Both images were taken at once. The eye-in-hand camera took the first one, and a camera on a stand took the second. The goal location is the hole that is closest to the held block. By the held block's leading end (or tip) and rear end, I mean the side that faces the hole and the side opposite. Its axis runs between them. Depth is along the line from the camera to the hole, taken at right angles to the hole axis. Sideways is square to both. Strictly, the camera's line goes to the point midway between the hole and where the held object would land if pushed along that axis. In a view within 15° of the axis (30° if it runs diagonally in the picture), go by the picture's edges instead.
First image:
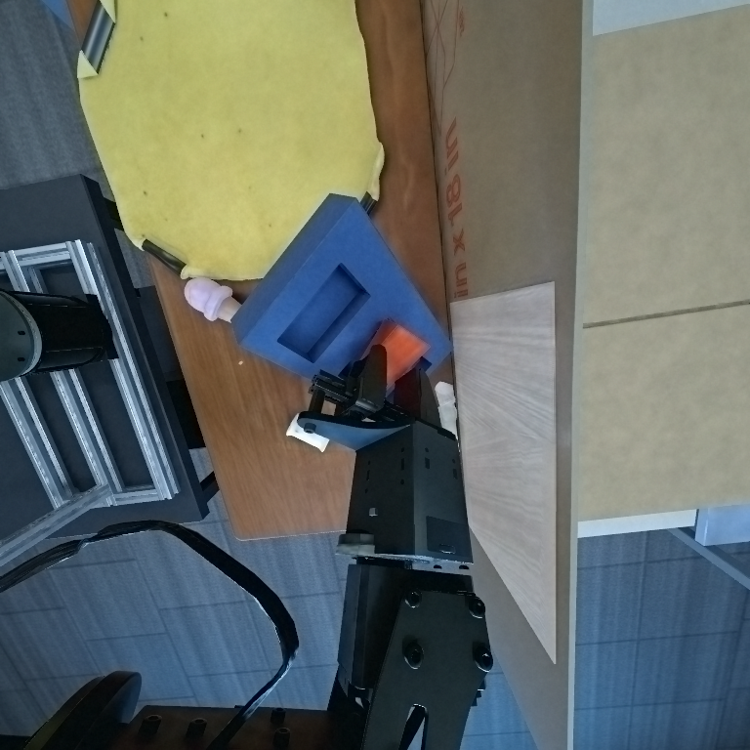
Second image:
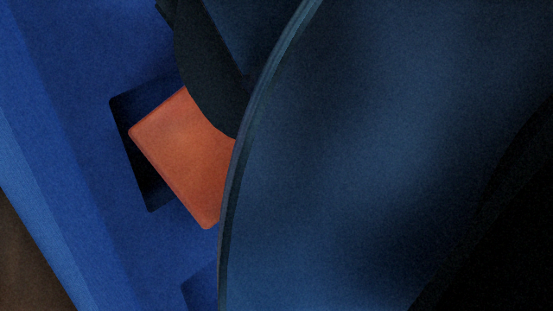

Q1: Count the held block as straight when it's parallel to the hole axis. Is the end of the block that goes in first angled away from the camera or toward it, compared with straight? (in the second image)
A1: away
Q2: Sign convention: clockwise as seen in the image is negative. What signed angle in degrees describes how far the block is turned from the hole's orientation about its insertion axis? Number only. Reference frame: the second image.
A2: 10
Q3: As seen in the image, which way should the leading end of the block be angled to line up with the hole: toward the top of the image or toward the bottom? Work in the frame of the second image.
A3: top
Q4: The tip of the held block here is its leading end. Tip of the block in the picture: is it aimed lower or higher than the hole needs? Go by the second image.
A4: lower
